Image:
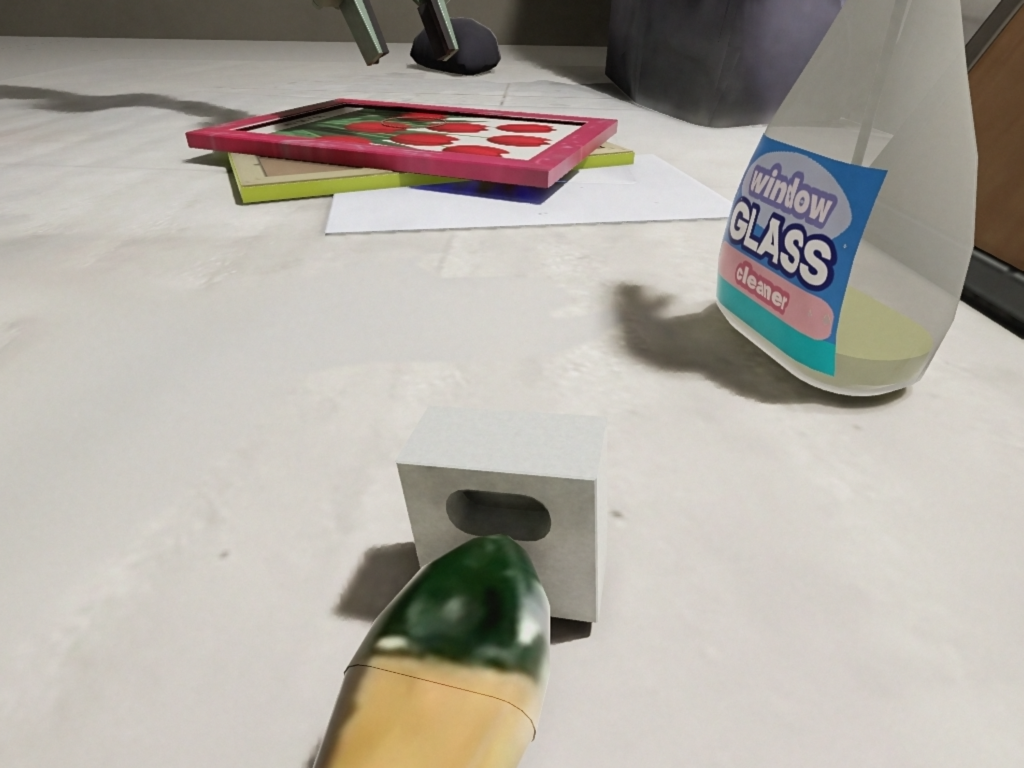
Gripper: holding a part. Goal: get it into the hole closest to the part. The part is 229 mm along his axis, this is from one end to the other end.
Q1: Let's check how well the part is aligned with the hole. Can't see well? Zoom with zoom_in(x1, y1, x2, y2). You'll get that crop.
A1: zoom_in(250, 328, 690, 768)
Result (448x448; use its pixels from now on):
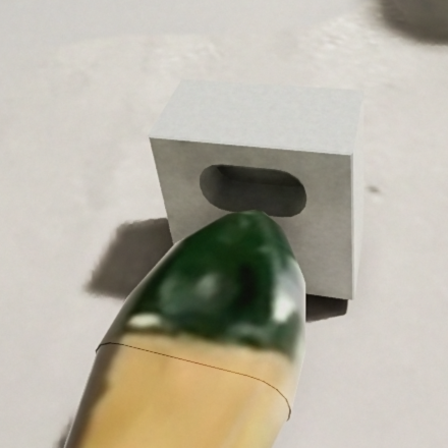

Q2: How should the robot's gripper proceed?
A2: Tilt the part's rear end 3.8 degrees right, pivoting on its leading end. Move the part 3 mm left and 3 mm towards the camera. Then guide it straight in.

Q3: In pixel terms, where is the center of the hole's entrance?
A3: (252, 191)

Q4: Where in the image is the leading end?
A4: (258, 216)

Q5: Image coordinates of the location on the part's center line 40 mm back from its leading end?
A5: (191, 377)

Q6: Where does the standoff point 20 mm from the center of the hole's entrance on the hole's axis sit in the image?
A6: (228, 259)

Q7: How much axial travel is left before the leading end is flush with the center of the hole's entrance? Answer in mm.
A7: 3 mm

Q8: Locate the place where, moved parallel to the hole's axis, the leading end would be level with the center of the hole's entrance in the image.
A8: (262, 205)
